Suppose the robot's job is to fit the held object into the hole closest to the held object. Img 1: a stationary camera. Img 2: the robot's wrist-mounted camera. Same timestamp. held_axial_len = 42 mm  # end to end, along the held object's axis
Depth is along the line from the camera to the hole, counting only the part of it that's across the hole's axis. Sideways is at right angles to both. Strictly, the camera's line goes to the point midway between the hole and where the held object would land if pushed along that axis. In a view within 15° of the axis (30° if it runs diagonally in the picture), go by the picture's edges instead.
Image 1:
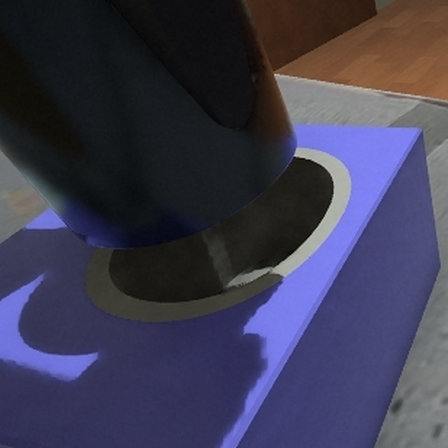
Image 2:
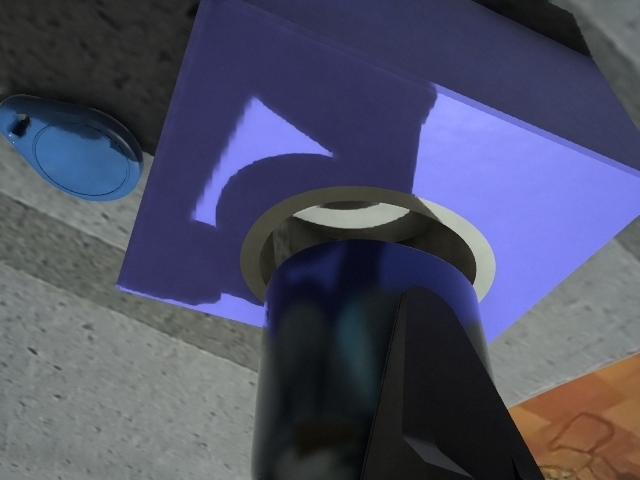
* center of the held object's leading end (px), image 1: (194, 172)
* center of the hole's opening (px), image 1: (229, 215)
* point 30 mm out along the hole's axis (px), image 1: (124, 21)
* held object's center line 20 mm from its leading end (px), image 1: (114, 34)
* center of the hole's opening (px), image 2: (367, 273)
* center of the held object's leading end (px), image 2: (371, 305)
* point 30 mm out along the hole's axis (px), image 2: (376, 424)
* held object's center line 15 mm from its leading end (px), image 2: (376, 381)
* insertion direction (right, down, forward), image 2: [0.01, -0.72, 0.70]
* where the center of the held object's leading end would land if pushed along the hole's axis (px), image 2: (369, 267)
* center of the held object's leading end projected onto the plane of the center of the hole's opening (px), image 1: (219, 217)
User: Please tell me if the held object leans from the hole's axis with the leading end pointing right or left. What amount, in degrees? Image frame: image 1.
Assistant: right, 1 degree
